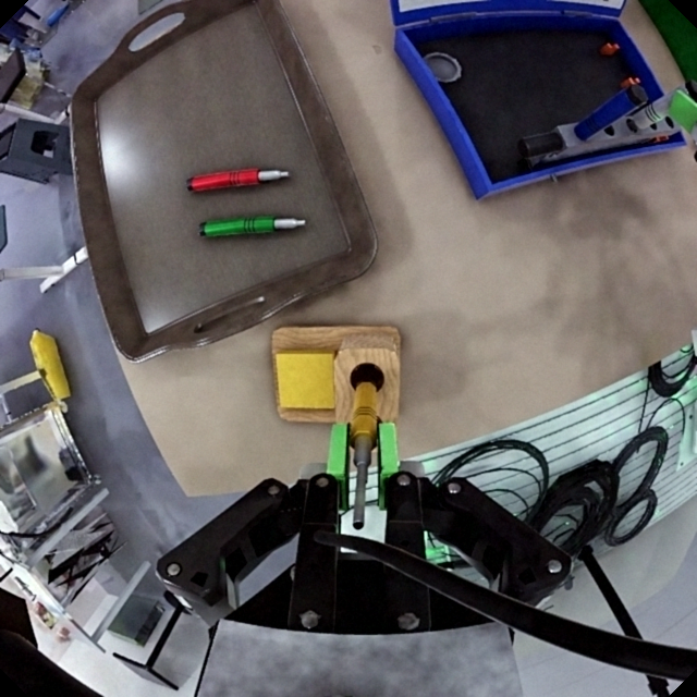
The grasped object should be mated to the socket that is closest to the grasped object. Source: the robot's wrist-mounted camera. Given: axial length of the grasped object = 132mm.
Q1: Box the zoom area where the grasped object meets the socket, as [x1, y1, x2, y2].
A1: [330, 310, 440, 420]
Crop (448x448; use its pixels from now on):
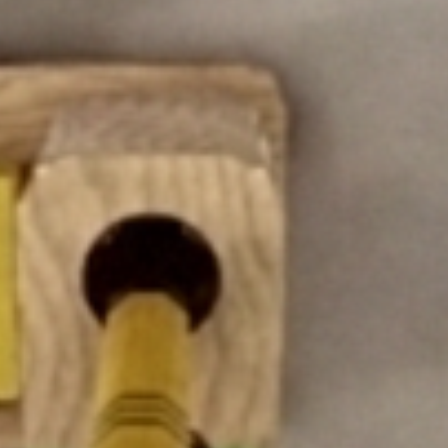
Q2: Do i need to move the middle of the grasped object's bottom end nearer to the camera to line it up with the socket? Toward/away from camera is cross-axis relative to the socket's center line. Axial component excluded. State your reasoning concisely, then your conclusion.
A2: Leading end at (148, 312), socket at (151, 279)
Gap along the axis ≈ 6.5 mm
Pushed straight in, it lands at (149, 299)
Its miss has a component of 20.0 px further from the camera
Scale that way ≈ 5.46 px/mm
Offset = 20.0 / 5.46 = 3.7 mm
Answer: yes
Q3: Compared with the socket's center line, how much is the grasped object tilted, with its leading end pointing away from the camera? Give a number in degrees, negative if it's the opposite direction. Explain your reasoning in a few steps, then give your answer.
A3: If it were straight, the grasped object would be seen about 20° from end-on
It's seen about 21° from end-on
Its back end leans 21 - 20 = 1° further from the camera, so its leading end points nearer to the camera
Answer: -1
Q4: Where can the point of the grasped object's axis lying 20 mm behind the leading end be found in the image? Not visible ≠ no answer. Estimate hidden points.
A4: (146, 358)
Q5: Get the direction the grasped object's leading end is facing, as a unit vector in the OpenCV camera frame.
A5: [0.07, -0.24, 0.97]
